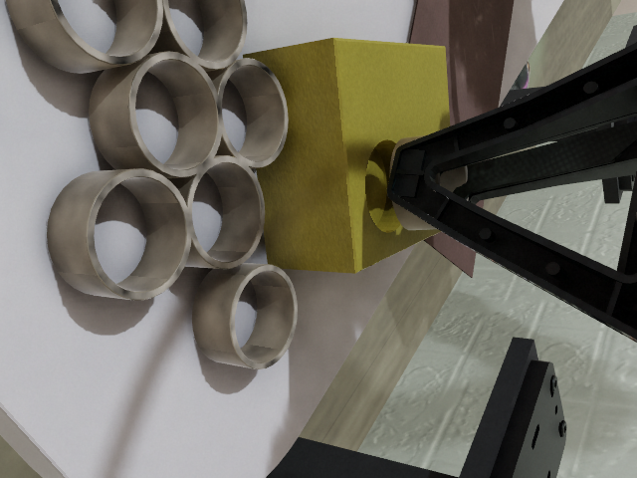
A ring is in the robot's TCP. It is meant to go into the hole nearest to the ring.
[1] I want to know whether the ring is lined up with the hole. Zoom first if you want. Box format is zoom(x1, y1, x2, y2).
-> zoom(340, 80, 500, 240)
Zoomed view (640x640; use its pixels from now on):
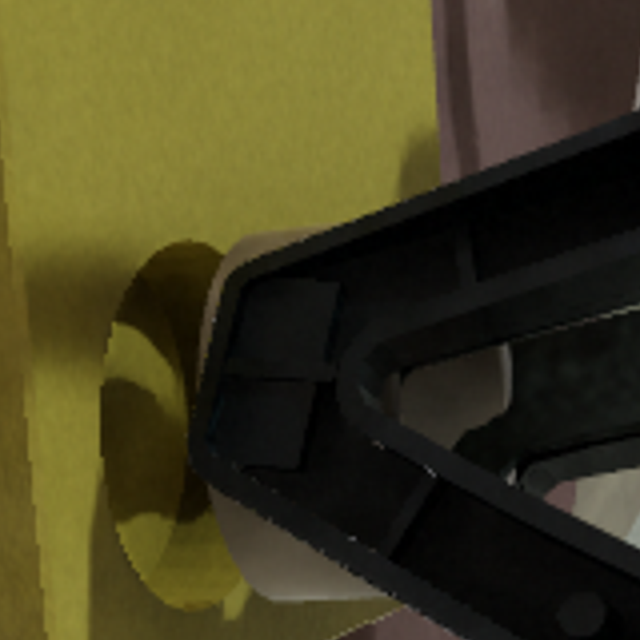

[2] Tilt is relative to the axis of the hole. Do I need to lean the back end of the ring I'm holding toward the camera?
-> Yes.

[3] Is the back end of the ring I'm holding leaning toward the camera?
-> No.

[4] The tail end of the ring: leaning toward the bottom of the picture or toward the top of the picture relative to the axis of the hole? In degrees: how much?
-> Up, 3.0°

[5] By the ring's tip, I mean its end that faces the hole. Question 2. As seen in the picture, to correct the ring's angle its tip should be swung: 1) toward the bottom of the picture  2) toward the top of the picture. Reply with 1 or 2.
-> 2

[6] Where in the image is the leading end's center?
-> (273, 417)

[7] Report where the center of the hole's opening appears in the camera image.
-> (195, 426)

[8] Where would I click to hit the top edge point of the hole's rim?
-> (192, 239)

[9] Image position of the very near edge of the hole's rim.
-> (99, 428)

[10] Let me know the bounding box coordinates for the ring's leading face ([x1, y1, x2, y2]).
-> [197, 231, 340, 601]

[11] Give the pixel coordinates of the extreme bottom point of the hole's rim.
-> (198, 610)

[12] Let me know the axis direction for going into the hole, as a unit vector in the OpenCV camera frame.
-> [-0.82, -0.03, 0.57]

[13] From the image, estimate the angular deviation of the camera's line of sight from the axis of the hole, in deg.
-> 61.3°

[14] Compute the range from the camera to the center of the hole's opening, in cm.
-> 18.2 cm

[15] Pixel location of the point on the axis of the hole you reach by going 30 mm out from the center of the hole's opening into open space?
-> (610, 415)

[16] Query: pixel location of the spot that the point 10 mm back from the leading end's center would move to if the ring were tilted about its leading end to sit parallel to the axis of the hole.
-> (408, 414)

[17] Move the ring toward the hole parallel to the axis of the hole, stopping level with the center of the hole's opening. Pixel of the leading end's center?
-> (189, 419)
